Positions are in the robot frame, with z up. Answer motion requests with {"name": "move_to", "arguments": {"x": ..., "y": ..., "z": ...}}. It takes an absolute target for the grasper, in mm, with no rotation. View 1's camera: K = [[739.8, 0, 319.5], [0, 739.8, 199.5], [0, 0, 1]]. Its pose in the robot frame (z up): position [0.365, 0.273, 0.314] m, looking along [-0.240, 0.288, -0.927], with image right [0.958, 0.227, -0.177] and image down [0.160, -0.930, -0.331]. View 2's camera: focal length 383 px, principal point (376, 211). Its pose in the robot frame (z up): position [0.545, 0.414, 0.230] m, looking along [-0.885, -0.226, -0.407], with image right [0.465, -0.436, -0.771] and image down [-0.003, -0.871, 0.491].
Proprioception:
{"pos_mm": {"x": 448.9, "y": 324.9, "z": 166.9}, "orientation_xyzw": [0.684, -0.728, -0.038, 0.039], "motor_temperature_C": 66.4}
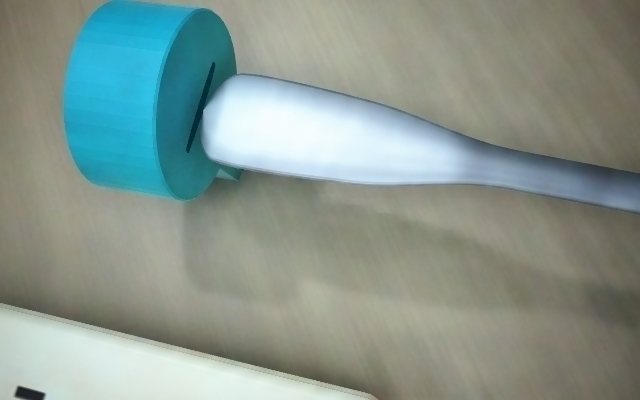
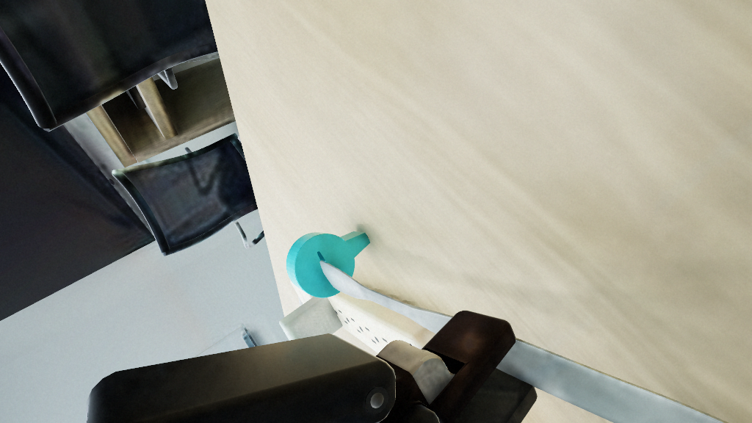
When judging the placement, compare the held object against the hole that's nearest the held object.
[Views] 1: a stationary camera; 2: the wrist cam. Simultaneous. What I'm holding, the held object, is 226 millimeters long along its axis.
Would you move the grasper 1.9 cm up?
{"name": "move_to", "arguments": {"x": 448.9, "y": 324.9, "z": 185.9}}
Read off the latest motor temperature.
66.4 C
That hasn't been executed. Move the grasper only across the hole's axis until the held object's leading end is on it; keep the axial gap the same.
{"name": "move_to", "arguments": {"x": 448.9, "y": 327.5, "z": 163.1}}
